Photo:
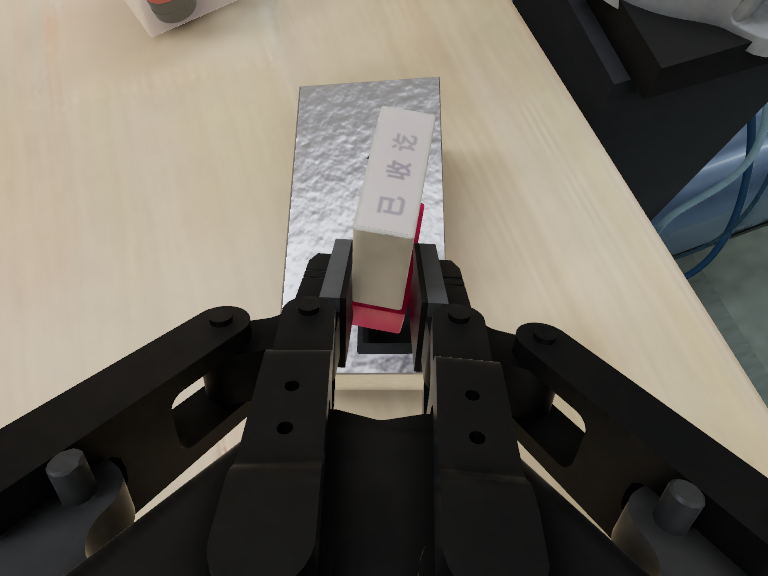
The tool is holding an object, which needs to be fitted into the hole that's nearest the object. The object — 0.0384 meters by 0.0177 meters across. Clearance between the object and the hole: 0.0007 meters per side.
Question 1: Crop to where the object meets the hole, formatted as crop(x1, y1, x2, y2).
crop(240, 120, 510, 390)
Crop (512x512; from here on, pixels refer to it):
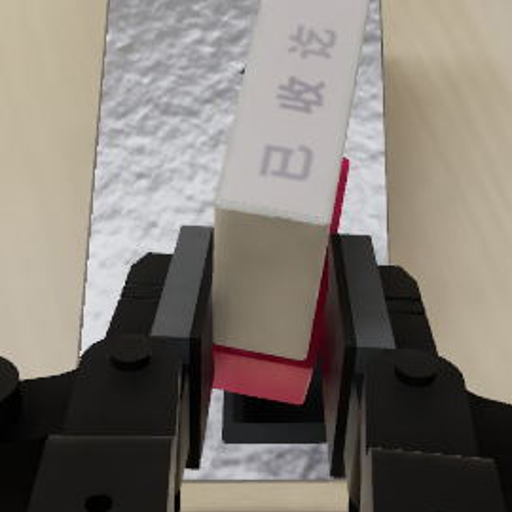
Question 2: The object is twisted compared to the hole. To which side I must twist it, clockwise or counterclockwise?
Counterclockwise
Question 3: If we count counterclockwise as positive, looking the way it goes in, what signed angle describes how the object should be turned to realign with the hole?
10°
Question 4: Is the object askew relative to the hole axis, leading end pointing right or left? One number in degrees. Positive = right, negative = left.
-9
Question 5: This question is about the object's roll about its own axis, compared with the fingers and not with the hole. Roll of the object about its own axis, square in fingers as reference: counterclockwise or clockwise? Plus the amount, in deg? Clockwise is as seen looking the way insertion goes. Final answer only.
8 degrees clockwise
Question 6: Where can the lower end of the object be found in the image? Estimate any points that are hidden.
(274, 299)
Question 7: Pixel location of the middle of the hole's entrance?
(281, 326)
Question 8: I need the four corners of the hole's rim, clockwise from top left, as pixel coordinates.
(236, 238), (327, 235), (329, 422), (232, 423)
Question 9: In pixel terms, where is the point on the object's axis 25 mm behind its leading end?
(280, 240)
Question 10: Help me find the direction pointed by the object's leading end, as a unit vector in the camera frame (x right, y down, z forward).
[-0.04, 0.35, 0.94]
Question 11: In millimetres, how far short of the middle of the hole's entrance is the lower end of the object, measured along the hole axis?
16.7 mm
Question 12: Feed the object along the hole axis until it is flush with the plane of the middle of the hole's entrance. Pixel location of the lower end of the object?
(282, 326)
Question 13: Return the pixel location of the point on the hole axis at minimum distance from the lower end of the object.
(272, 299)
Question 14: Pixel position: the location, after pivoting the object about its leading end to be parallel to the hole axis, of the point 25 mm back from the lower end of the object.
(257, 246)
